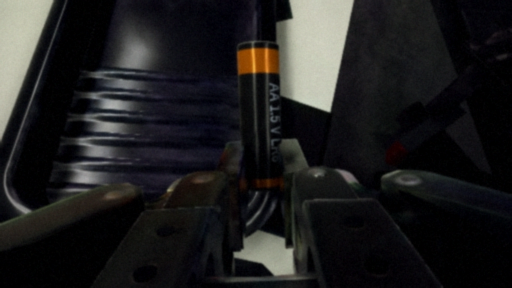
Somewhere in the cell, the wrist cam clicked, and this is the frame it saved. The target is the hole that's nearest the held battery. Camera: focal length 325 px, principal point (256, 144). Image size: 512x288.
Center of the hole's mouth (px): (245, 278)
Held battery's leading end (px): (262, 191)
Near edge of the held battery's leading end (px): (261, 195)
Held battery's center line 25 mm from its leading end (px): (261, 120)
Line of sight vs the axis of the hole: 59°
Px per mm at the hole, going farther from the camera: 1.5
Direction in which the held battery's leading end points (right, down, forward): [0.02, 1.00, 0.09]
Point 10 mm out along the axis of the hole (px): (252, 253)
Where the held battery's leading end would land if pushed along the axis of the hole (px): (240, 273)
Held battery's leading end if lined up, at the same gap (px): (269, 194)

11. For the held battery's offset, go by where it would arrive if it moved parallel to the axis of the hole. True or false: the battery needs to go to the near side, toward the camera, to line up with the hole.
True

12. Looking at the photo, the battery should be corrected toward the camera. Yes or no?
Yes

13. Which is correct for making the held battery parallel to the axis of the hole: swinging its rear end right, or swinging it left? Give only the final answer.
Right

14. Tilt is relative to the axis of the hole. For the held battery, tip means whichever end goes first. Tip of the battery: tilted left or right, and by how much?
Right by 16°

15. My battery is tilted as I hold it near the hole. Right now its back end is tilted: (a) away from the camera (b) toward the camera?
a

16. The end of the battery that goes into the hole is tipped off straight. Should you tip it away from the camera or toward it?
away
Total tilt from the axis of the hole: 17°
